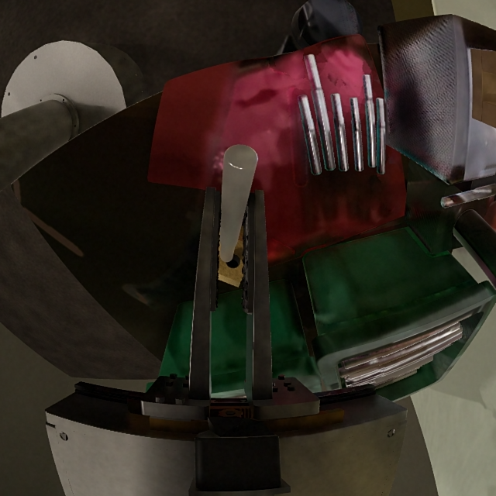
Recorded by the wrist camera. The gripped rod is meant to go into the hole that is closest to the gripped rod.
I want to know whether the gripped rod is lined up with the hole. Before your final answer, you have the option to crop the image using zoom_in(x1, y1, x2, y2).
zoom_in(180, 220, 280, 320)
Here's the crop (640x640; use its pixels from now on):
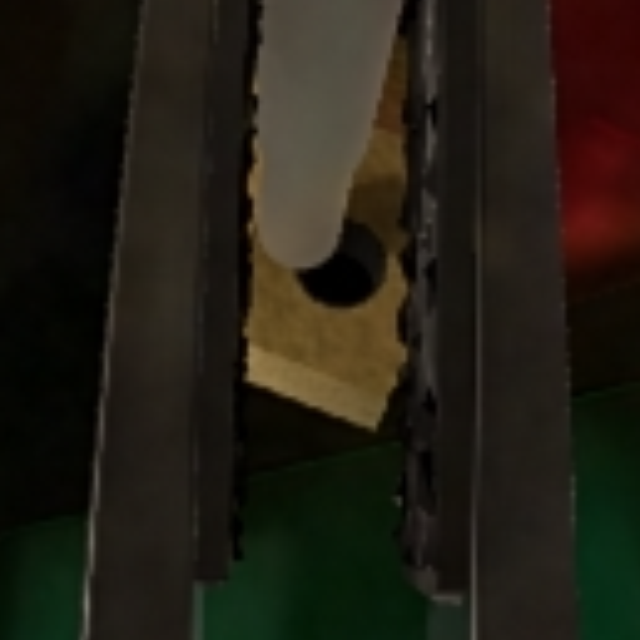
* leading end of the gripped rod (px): (298, 231)
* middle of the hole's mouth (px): (340, 263)
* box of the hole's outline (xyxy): [298, 222, 382, 305]
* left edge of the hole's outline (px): (298, 256)
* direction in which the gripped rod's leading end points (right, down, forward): [-0.12, 0.30, 0.95]
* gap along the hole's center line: 2.3 mm
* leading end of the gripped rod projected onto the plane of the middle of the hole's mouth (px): (298, 237)
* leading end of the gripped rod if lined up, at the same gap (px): (341, 258)
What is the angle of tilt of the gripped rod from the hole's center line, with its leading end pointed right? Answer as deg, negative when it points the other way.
-0.1
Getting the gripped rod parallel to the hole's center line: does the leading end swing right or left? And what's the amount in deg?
right, 0.1 degrees
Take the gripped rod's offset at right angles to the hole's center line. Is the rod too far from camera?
Yes
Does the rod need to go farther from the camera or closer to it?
Closer to the camera, by 2.4 mm.
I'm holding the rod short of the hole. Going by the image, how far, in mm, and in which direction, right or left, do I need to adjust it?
5.7 mm, right
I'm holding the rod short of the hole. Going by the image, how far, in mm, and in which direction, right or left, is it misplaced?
5.7 mm, left
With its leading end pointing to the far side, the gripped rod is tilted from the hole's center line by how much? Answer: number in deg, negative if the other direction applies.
0.2
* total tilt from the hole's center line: 0.3 degrees
